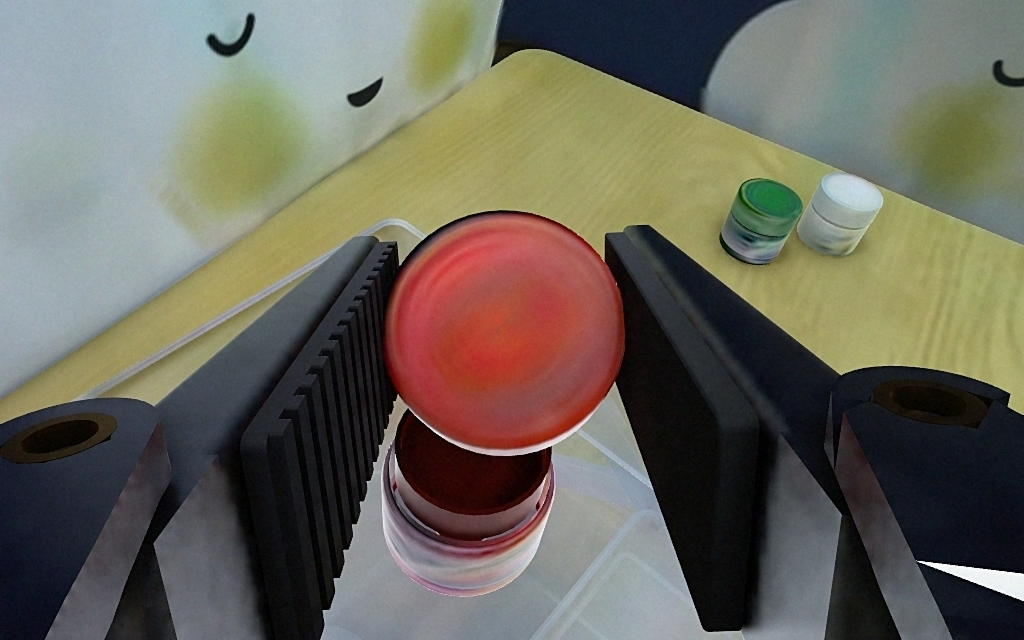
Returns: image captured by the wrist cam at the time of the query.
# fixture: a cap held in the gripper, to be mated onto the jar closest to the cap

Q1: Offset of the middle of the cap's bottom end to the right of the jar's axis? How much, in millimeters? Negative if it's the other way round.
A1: 2

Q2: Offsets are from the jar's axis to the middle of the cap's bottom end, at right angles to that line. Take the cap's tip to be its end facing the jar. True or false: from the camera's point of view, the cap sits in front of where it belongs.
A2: False

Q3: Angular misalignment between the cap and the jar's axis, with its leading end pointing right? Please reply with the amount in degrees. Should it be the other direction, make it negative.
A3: 3.7

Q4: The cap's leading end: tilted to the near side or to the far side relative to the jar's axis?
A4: Far side
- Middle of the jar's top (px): [474, 442]
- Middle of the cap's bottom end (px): [504, 341]
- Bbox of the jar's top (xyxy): [394, 379, 551, 515]
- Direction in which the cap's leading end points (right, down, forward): [0.01, 0.23, 0.97]
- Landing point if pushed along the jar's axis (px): [487, 441]
